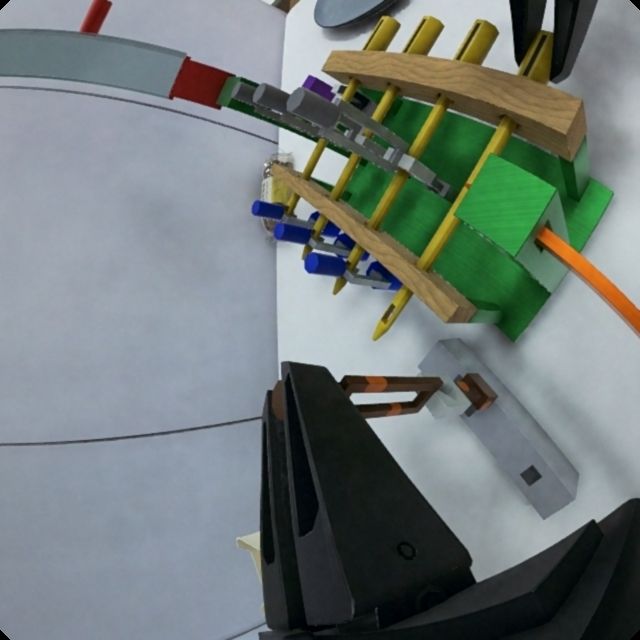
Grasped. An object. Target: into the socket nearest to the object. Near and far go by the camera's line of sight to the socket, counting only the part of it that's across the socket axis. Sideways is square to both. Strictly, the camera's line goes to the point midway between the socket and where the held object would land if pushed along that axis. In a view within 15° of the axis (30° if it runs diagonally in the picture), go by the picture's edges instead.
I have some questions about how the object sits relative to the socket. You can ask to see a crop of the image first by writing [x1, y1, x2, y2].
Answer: [400, 270, 590, 460]
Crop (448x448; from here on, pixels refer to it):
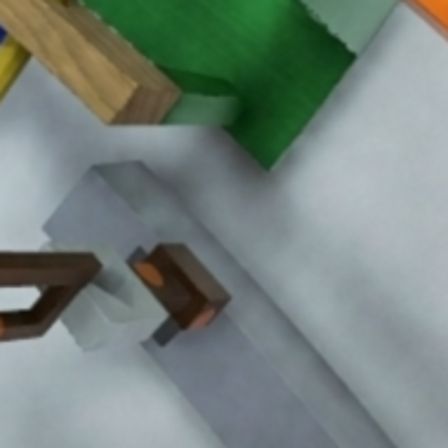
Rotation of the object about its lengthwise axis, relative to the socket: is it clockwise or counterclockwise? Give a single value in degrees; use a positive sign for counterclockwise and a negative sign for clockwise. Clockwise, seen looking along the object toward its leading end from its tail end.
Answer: 3
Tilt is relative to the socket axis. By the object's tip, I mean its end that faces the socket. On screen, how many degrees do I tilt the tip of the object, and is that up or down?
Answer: 10°, up
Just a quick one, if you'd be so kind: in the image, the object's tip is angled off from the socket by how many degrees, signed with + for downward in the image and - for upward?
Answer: +10°
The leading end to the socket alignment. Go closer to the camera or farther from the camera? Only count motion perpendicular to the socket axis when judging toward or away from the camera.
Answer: Farther
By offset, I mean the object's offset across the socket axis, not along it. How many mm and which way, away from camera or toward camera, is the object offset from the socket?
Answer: 17 mm toward the camera.
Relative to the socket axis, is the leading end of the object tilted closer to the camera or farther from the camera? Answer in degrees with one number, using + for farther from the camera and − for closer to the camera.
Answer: -2
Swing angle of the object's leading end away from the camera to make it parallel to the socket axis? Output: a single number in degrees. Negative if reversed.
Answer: 2
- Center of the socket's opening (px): (151, 297)
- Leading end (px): (196, 284)
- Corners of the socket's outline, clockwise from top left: (139, 244), (199, 312), (161, 348), (105, 282)
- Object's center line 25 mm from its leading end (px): (151, 288)
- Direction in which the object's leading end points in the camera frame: [0.82, 0.14, 0.56]
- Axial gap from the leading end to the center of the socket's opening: 10 mm
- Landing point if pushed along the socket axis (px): (207, 277)
